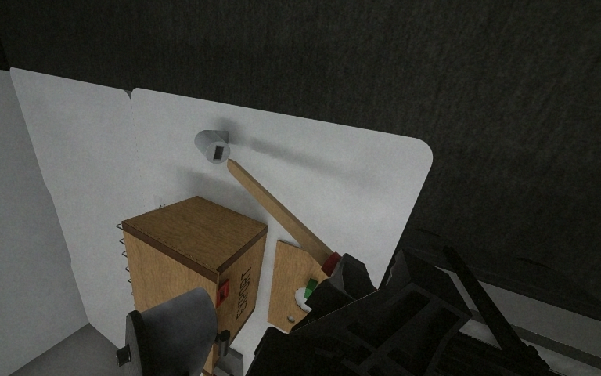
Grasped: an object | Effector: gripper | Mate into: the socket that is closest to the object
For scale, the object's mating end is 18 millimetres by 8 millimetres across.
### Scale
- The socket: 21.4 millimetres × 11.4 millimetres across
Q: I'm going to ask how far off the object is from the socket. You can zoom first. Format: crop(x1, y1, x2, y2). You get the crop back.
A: crop(200, 100, 300, 200)
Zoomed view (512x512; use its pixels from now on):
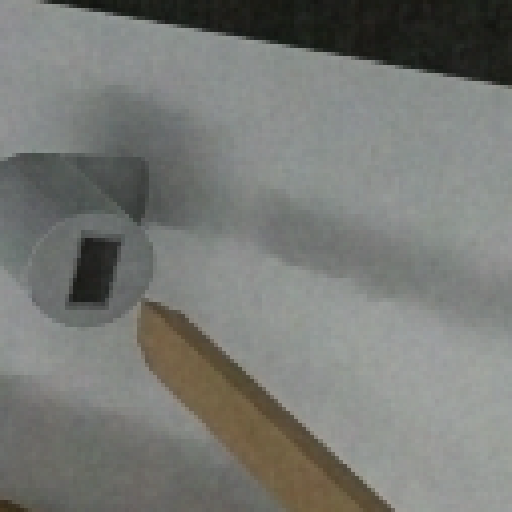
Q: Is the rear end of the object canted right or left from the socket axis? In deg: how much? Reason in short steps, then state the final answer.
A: Leading end at [142, 318]
50 mm back along its center line: [232, 406]
If it were straight, that would be at [230, 407]
The difference has a component of 2.2 px right
At about 3.78 px/mm, that's 2.2 / 3.78 = 0.6 mm
Its rear end leans asin(0.6 / 50) = 1° that way, so its leading end points left
Answer: right, 1 deg
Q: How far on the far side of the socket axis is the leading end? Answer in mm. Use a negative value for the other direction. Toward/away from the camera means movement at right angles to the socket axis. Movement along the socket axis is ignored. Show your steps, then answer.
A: Leading end at [142, 318], socket at [94, 271]
Gap along the axis ≈ 21.3 mm
Pushed straight in, it lands at [109, 285]
Its miss has a component of 19.9 px farther from the camera
Scale that way ≈ 2.9 px/mm
Offset = 19.9 / 2.9 = 6.9 mm
Answer: 6.9
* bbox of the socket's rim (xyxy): [68, 237, 120, 304]
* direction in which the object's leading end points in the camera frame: [-0.68, -0.54, 0.49]
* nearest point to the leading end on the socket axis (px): [127, 305]
